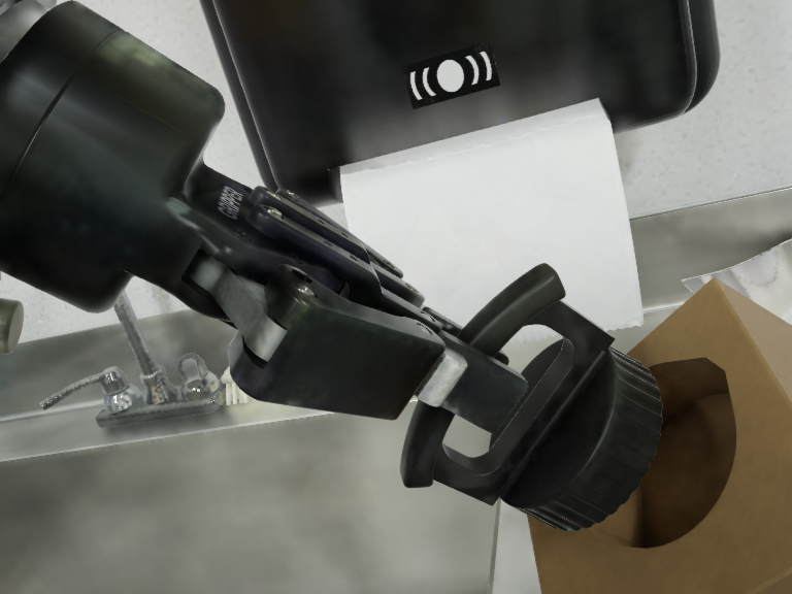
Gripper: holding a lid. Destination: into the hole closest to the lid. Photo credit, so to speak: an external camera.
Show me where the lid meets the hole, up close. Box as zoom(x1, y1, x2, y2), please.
zoom(352, 154, 792, 594)
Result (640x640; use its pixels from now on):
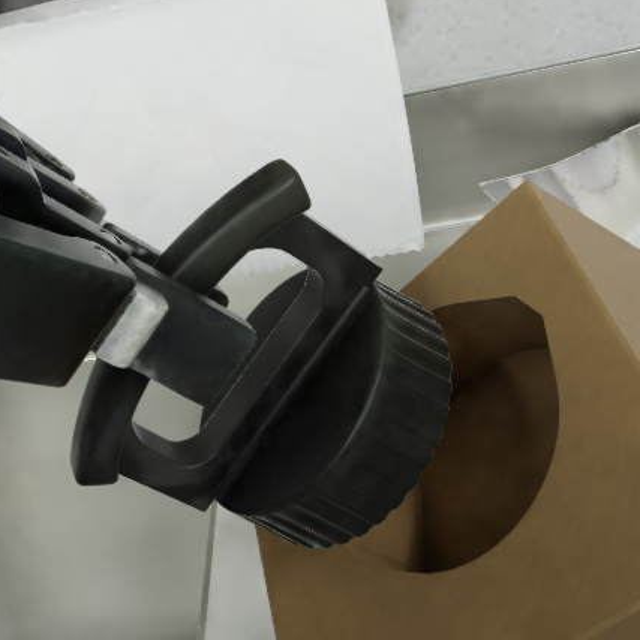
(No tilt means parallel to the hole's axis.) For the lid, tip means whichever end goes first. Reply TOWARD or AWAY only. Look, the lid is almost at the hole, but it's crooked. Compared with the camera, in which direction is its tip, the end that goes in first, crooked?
TOWARD
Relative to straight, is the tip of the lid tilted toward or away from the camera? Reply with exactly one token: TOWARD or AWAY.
TOWARD
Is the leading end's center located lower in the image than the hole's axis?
Yes
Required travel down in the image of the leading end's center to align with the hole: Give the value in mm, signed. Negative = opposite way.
-6.4
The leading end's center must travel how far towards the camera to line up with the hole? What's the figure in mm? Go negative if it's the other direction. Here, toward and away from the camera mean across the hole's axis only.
7.0
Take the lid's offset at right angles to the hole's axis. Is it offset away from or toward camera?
Away
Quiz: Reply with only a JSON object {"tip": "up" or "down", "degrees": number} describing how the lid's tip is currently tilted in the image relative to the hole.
{"tip": "down", "degrees": 3}
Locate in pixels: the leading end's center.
[346, 417]
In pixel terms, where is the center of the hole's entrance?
[436, 432]
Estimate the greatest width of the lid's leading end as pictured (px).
272 px
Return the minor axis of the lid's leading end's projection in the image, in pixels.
170 px
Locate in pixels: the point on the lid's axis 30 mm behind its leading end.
[255, 367]
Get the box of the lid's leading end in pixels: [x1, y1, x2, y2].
[257, 295, 453, 550]
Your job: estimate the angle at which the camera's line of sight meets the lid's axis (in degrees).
54°
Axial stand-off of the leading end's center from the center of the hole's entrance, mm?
21.9 mm
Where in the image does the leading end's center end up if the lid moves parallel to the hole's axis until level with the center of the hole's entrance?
[408, 446]
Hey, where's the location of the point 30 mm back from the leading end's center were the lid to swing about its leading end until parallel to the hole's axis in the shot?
[255, 374]
